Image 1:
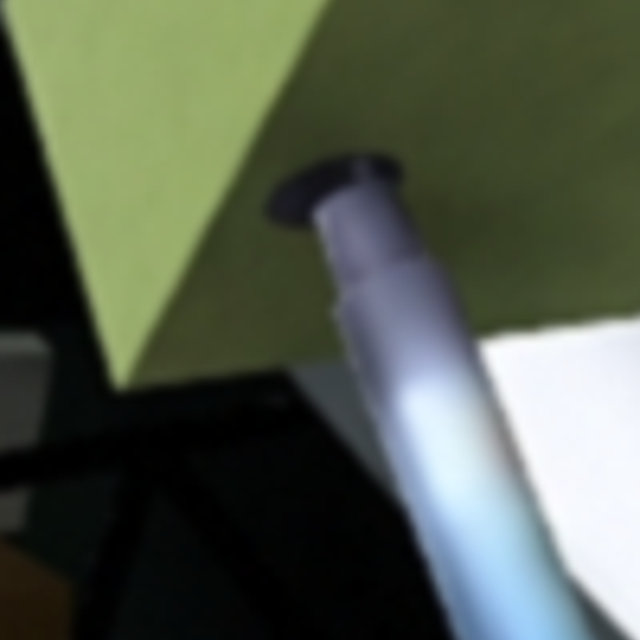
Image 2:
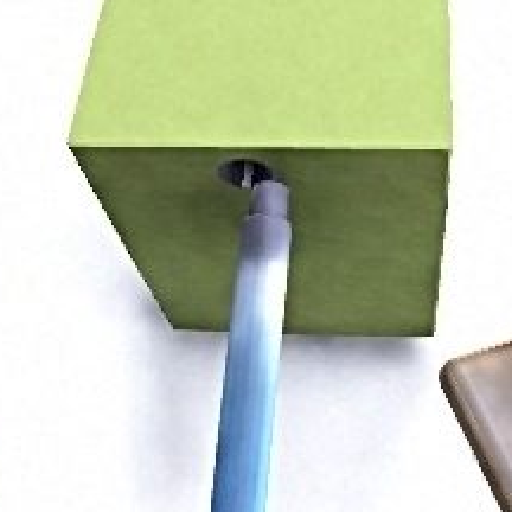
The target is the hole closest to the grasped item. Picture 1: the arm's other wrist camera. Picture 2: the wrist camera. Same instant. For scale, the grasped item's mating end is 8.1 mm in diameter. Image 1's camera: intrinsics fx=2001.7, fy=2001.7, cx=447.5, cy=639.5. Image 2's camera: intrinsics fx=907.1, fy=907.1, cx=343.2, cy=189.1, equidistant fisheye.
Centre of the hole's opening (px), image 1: (334, 191)
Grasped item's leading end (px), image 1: (356, 201)
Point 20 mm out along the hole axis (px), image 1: (422, 458)
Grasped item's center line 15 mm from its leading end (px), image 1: (435, 407)
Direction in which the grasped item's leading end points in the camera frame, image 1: [-0.35, -0.92, 0.16]
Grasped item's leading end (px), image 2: (270, 188)
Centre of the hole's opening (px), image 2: (247, 174)
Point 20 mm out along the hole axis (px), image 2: (234, 283)
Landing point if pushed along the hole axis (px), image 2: (272, 172)
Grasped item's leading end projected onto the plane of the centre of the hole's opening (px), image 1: (342, 158)
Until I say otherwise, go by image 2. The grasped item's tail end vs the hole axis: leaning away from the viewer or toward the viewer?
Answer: Away
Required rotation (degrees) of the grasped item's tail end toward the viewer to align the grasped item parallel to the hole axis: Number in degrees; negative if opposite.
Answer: 4
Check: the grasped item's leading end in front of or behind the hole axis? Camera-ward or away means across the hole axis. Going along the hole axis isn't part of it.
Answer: In front
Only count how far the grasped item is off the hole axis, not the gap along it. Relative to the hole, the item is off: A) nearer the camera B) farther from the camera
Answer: A
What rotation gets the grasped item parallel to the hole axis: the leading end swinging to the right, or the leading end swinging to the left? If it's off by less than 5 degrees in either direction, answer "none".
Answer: none
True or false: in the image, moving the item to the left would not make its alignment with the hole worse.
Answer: True
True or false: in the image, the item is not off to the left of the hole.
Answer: True
